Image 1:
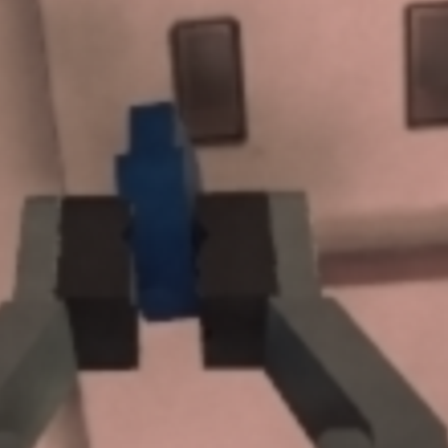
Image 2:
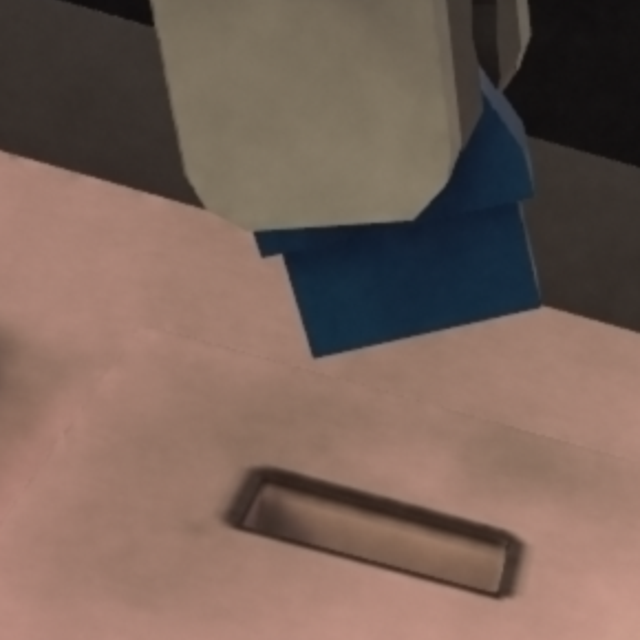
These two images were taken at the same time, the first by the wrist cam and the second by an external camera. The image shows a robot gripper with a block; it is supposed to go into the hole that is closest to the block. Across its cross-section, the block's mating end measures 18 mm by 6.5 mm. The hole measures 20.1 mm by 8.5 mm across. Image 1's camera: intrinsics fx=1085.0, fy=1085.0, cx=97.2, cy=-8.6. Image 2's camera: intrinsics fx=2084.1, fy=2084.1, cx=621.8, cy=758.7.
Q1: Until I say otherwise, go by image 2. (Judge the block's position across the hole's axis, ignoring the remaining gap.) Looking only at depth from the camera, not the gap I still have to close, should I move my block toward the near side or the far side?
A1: Toward the near side.
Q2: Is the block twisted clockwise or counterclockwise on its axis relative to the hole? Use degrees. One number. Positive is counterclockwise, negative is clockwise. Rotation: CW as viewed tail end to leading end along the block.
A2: 10
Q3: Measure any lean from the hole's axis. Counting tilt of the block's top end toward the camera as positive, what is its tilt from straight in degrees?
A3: -4°
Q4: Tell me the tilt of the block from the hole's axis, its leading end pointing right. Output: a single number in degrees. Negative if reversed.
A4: 26
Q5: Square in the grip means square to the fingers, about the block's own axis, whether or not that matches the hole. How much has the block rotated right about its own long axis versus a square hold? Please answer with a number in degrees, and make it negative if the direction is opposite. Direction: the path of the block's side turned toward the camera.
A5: 12
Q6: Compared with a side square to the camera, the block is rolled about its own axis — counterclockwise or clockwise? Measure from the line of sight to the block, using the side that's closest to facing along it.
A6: Clockwise
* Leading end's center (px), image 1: (165, 137)
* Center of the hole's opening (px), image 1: (209, 84)
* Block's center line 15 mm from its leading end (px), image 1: (168, 230)
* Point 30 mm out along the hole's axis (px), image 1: (224, 188)
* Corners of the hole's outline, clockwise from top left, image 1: (177, 28), (232, 23), (240, 137), (187, 142)
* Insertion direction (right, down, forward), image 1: [0.03, -0.38, 0.92]
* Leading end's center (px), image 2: (427, 320)
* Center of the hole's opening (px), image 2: (378, 532)
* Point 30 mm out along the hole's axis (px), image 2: (463, 163)
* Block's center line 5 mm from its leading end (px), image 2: (411, 257)
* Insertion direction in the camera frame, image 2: [-0.26, 0.80, 0.55]
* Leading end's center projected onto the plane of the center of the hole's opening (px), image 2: (389, 489)
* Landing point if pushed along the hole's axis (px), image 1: (163, 90)
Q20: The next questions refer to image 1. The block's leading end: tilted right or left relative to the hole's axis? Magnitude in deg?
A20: Right, 2°
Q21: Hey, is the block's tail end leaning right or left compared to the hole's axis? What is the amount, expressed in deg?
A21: Left, 2°
